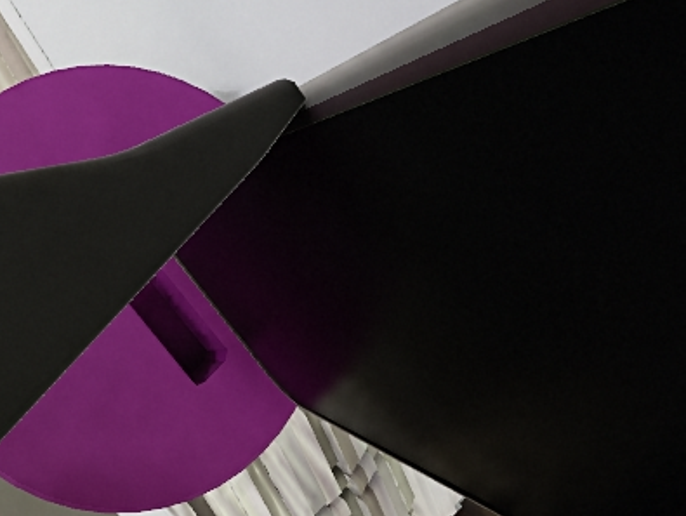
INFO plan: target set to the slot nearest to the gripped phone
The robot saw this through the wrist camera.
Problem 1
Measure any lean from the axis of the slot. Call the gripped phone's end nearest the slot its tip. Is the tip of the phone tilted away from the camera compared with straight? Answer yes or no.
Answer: yes
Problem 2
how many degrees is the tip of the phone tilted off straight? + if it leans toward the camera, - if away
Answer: -9°
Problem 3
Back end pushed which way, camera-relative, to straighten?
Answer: Away from the camera.
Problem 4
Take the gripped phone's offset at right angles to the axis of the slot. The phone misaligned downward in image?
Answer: Yes
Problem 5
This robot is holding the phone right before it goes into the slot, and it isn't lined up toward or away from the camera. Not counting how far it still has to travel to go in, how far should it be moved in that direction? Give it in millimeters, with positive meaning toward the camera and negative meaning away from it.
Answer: +11.4 mm
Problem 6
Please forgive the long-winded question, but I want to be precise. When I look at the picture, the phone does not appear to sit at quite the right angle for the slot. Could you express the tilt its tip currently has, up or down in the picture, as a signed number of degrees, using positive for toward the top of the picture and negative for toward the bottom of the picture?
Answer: +7°
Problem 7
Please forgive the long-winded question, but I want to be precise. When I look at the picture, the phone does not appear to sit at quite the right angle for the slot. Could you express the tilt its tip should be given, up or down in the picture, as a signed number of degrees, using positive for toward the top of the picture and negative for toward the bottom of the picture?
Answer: -7°
